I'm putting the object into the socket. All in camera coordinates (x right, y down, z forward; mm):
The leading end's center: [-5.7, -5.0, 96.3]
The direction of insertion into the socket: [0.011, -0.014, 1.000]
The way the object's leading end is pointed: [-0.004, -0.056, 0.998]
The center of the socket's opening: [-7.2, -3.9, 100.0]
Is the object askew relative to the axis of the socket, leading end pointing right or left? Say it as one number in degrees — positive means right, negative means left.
-1
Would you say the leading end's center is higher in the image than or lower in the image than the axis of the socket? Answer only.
higher
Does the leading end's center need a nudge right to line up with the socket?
no
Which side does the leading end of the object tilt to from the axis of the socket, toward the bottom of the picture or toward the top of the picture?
up
